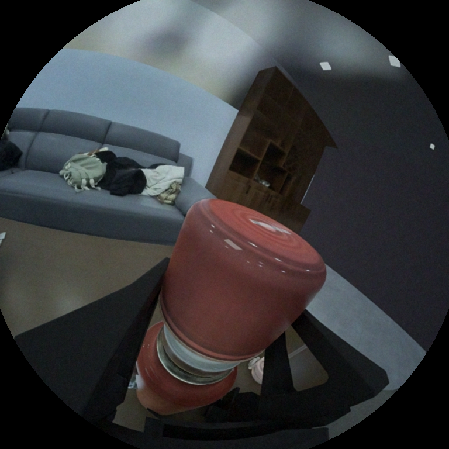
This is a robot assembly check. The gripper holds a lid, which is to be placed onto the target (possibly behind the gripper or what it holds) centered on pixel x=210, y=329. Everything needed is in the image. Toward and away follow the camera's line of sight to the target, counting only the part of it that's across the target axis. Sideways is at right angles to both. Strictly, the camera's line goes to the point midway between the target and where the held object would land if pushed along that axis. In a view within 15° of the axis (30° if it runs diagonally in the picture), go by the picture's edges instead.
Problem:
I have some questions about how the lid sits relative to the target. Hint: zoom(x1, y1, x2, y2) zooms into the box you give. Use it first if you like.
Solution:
zoom(90, 200, 310, 420)
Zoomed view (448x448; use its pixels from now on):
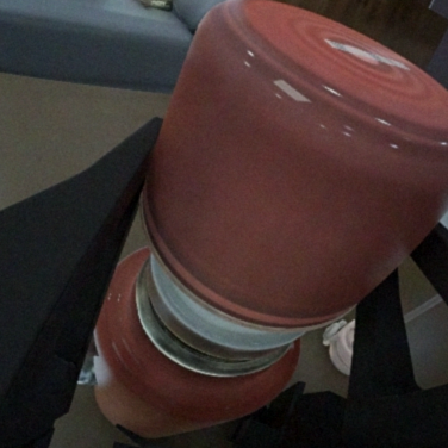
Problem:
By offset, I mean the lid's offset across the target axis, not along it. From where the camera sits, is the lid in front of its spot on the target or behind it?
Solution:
behind
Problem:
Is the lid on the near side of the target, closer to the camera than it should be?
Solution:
No
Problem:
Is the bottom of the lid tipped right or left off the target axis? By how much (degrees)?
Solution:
0°
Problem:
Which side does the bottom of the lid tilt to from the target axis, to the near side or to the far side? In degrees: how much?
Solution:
0°
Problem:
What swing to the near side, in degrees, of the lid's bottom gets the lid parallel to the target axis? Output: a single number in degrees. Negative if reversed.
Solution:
0
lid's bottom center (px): [265, 219]
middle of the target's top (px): [245, 263]
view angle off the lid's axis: 46°
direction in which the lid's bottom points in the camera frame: [-0.39, 0.87, 0.30]
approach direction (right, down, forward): [-0.39, 0.87, 0.30]
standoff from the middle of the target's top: 15.5 mm
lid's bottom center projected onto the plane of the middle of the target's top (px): [244, 251]
